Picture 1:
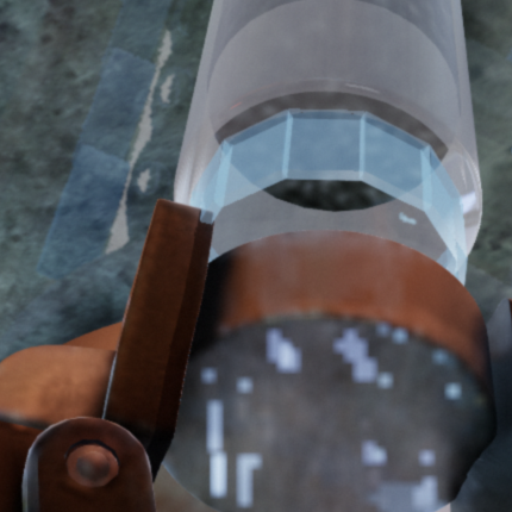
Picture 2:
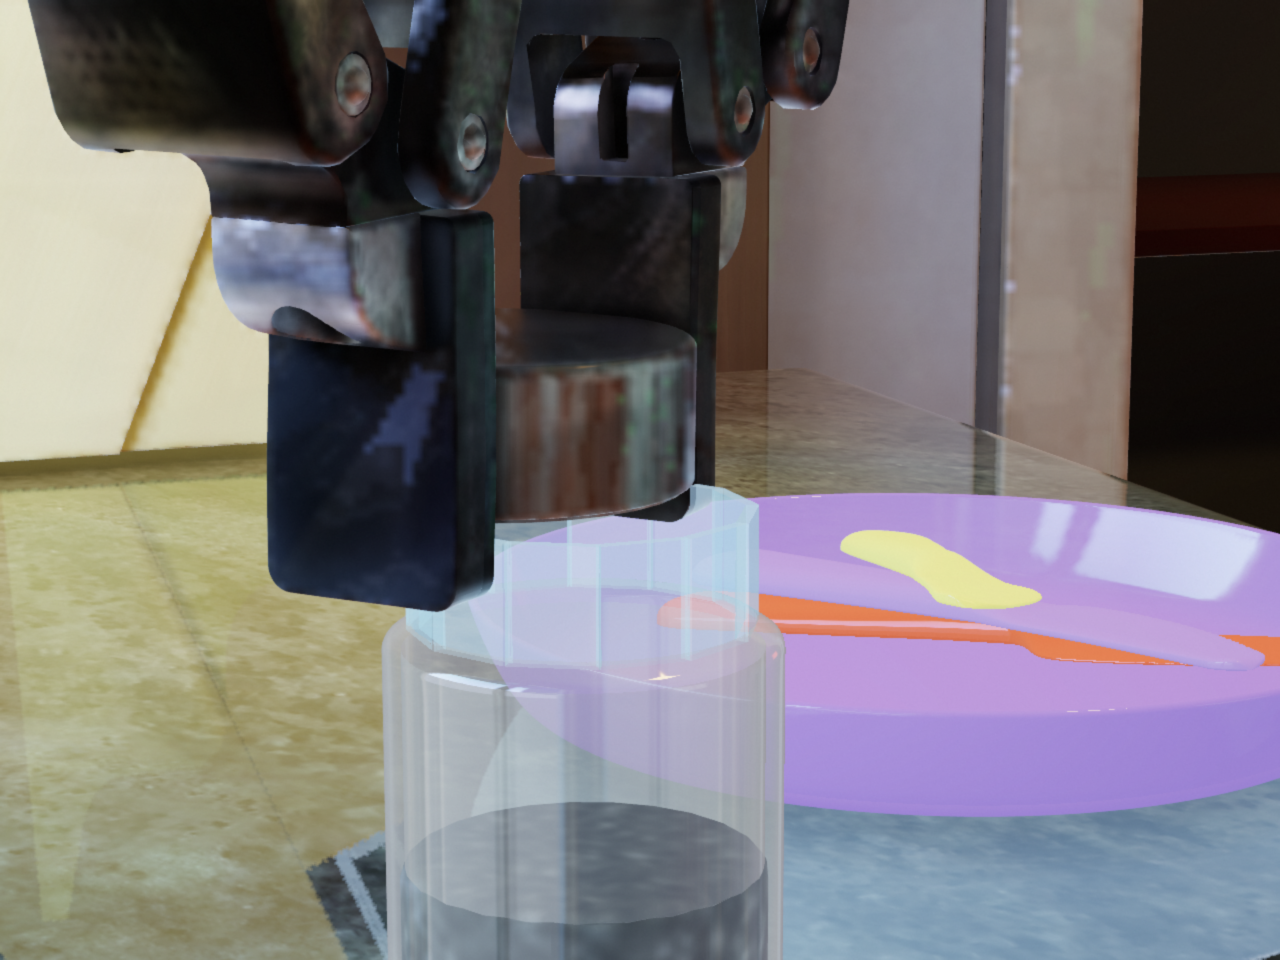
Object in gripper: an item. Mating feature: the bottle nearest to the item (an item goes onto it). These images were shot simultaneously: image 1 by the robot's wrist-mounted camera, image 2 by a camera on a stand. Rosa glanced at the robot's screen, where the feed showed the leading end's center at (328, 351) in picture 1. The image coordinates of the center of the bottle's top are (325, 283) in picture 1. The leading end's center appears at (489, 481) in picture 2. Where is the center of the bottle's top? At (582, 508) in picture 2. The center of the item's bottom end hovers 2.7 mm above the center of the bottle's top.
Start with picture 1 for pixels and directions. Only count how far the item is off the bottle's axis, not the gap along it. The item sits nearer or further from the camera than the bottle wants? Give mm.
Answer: Further, 9.8 mm.
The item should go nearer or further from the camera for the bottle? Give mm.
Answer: Nearer, 9.8 mm.
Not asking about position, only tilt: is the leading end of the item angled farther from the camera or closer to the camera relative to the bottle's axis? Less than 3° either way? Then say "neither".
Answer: neither
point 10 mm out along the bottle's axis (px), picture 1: (322, 339)
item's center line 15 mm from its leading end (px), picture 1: (324, 438)
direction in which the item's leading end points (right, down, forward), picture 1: [-0.02, -0.72, 0.70]
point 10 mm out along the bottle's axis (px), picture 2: (582, 414)
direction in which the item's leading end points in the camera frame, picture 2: [-0.01, 0.98, 0.20]
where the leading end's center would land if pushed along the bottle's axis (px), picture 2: (489, 506)
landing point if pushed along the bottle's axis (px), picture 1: (328, 336)
